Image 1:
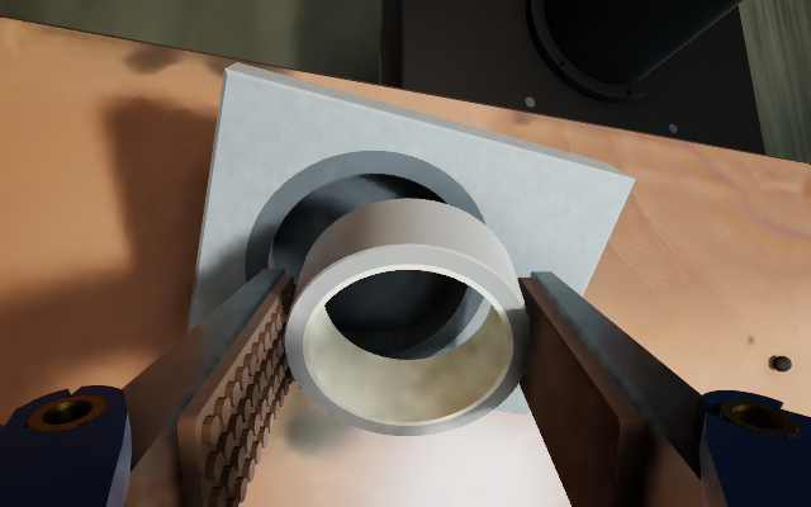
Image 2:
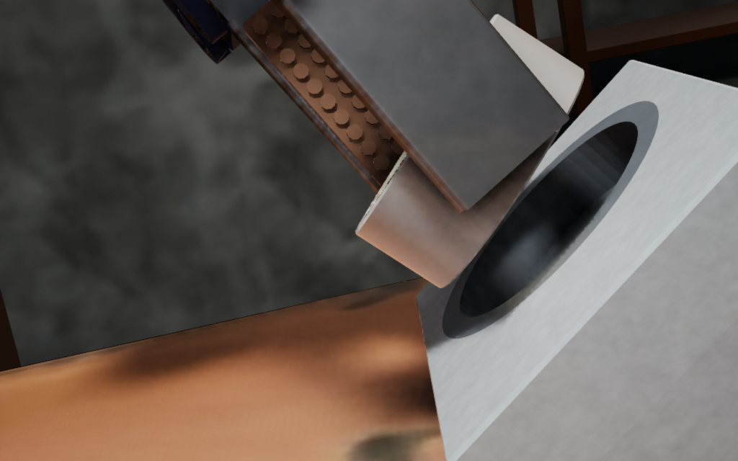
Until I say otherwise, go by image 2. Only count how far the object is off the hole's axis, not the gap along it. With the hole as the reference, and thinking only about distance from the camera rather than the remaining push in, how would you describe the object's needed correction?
Further from the camera

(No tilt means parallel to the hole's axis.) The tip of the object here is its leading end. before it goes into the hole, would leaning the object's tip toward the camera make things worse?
yes

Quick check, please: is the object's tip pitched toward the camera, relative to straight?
Yes

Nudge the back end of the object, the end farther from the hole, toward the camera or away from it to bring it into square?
Toward the camera

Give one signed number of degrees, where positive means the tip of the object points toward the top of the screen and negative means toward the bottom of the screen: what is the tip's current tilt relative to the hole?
8

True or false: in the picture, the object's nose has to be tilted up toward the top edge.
False
